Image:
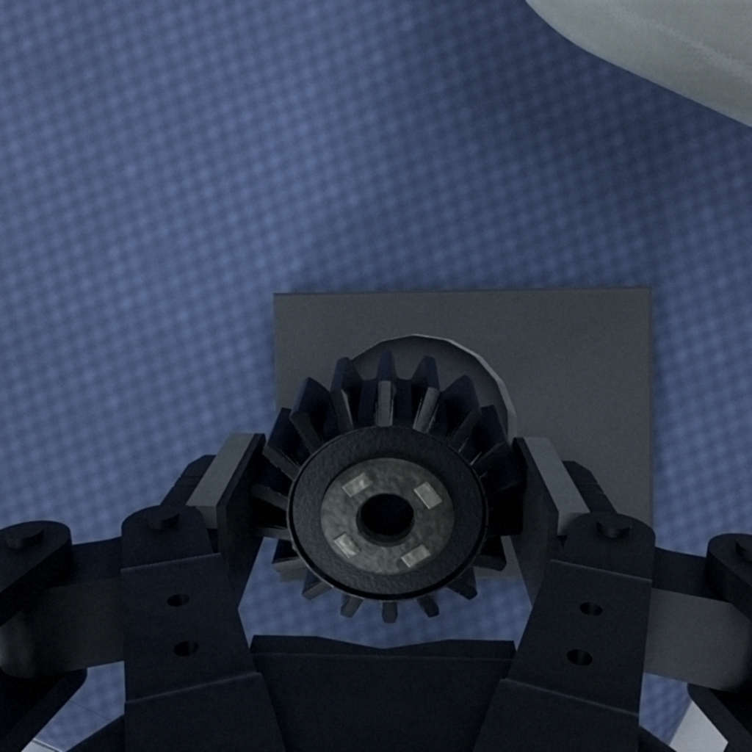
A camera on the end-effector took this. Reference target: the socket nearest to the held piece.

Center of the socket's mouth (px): (417, 435)
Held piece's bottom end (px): (388, 464)
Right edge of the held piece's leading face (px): (511, 466)
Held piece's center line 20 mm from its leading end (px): (387, 513)
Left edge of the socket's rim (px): (316, 434)
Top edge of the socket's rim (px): (417, 334)
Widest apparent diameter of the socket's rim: 201 px
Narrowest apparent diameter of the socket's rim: 197 px
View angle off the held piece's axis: 27°
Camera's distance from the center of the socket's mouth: 19.4 cm
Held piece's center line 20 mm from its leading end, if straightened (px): (389, 481)
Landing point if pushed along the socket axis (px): (387, 442)
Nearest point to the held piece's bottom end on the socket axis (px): (425, 455)
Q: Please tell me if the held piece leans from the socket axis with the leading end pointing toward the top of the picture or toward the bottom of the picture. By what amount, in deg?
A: Up, 18°
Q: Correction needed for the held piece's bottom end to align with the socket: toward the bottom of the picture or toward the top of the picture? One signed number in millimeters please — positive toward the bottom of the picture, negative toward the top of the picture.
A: -2
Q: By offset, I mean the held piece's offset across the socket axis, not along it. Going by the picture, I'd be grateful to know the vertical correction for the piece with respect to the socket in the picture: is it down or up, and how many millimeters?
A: Up, 2 mm
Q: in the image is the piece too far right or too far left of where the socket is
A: too far left
